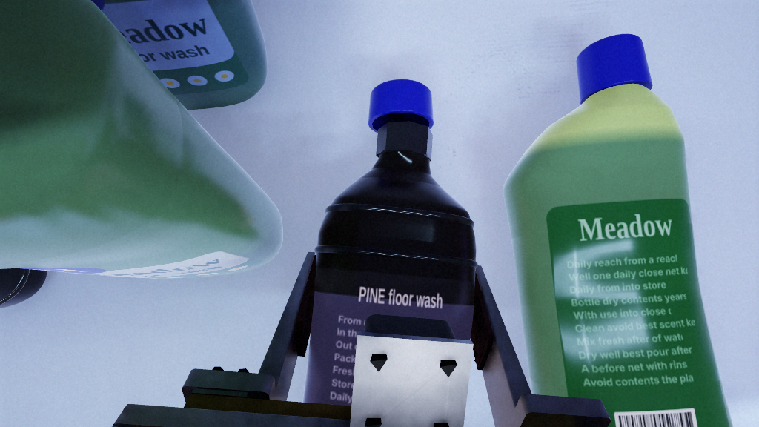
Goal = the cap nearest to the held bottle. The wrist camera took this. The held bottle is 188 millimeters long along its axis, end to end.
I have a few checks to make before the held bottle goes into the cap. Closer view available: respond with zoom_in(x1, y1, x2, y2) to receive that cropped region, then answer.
zoom_in(310, 80, 580, 350)
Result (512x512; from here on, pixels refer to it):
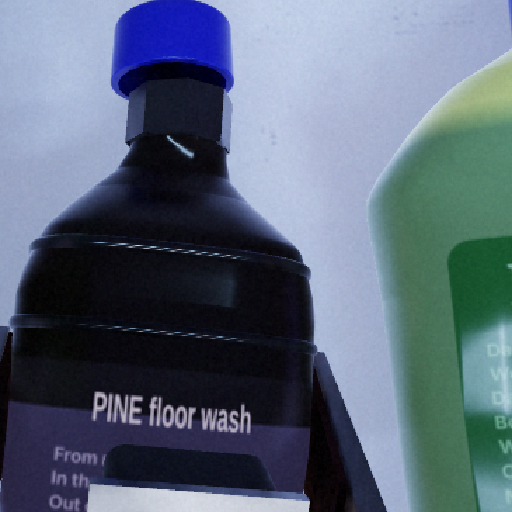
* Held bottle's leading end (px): (181, 98)
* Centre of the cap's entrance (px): (171, 85)
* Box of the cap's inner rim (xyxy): [118, 62, 226, 105]
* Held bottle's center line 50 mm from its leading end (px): (165, 287)
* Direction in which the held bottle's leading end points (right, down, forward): [0.09, -0.98, 0.17]
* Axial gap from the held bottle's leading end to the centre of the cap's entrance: 4 mm
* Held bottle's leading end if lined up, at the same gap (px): (171, 99)
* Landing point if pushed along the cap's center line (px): (181, 84)
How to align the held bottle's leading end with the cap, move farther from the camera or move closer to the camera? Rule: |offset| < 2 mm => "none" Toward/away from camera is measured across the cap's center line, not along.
none
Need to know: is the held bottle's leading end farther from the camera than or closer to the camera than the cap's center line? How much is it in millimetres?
0 mm
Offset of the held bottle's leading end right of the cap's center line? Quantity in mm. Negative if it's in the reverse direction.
2
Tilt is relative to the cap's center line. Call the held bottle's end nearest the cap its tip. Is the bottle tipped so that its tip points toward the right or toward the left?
Its tip points toward the right.
